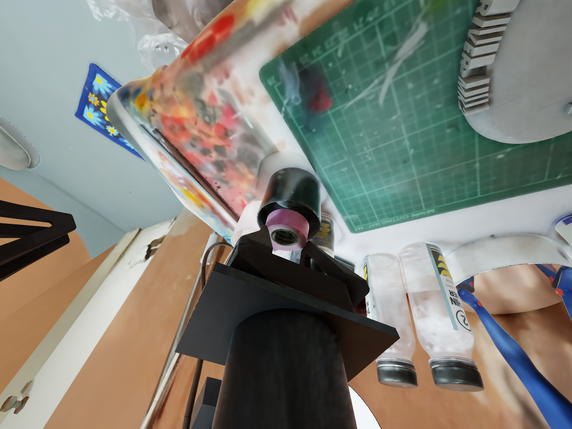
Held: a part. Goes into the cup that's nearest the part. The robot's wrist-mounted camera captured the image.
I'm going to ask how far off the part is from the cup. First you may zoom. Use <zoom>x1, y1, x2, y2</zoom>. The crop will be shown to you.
<zoom>220, 150, 350, 280</zoom>
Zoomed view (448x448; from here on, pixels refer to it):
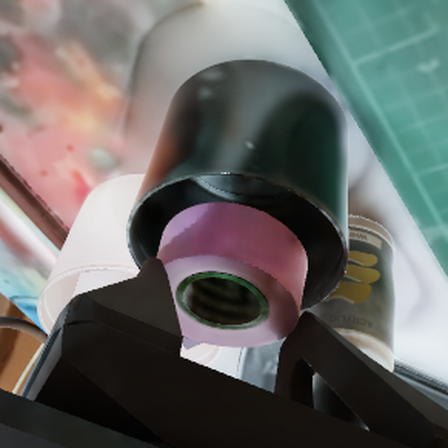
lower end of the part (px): (233, 253)
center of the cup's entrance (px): (235, 253)
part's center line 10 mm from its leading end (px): (227, 281)
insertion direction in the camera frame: [0.14, -0.73, 0.67]
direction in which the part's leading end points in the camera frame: [0.17, -0.74, 0.66]

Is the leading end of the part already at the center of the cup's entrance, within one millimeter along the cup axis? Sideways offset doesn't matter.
no
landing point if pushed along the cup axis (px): (235, 241)
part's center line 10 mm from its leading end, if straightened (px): (228, 280)

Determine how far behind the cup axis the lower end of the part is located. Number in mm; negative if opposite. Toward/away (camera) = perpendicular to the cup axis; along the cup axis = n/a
-5.2

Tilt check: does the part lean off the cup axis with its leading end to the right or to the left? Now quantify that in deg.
1.6° right

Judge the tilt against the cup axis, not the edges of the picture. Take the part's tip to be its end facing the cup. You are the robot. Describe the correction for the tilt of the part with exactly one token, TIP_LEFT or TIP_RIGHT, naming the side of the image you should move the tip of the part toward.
TIP_LEFT
